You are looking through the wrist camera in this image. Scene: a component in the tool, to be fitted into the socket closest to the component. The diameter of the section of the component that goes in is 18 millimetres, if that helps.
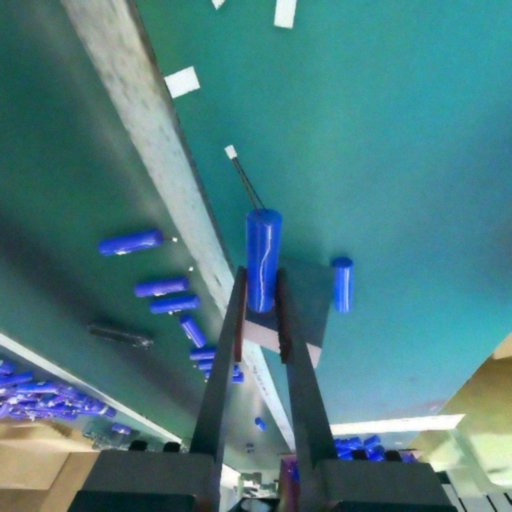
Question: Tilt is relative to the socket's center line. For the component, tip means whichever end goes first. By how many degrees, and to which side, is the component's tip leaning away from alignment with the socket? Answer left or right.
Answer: 3 degrees, left
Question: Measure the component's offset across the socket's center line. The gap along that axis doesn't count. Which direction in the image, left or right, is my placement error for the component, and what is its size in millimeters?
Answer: Left, 2.4 mm
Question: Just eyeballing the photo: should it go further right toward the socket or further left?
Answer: It should go further right.
